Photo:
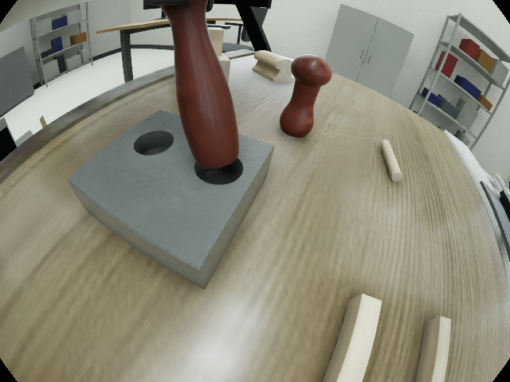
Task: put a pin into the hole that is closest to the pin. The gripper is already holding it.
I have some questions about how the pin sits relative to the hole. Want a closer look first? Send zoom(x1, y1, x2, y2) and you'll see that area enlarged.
zoom(80, 0, 390, 310)
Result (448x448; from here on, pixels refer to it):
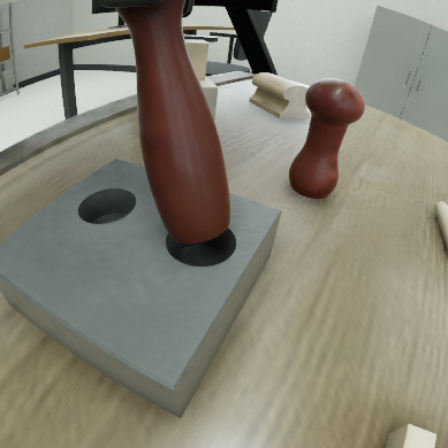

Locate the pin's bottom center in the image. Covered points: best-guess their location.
[200, 228]

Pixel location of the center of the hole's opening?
[201, 240]

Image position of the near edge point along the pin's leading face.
[197, 244]

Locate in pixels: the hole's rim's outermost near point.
[200, 266]

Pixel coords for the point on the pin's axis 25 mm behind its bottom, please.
[178, 136]

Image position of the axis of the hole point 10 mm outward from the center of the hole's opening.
[202, 211]

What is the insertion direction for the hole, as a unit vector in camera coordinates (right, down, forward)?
[-0.15, 0.66, 0.73]

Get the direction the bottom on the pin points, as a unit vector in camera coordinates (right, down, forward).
[0.12, 0.78, 0.62]

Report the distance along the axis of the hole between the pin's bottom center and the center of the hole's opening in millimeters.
4.1 mm

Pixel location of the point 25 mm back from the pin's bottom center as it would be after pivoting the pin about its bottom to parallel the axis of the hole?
[205, 140]

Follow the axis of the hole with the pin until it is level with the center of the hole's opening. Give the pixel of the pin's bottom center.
[199, 239]

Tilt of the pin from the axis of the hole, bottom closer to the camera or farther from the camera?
closer

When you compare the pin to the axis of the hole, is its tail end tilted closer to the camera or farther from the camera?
farther

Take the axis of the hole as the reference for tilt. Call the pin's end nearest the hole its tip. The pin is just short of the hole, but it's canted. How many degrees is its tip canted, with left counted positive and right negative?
-14°

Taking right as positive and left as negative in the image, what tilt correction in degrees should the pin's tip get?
-14°

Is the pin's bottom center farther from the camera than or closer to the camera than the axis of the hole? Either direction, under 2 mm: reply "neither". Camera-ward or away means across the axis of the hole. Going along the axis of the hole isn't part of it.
neither
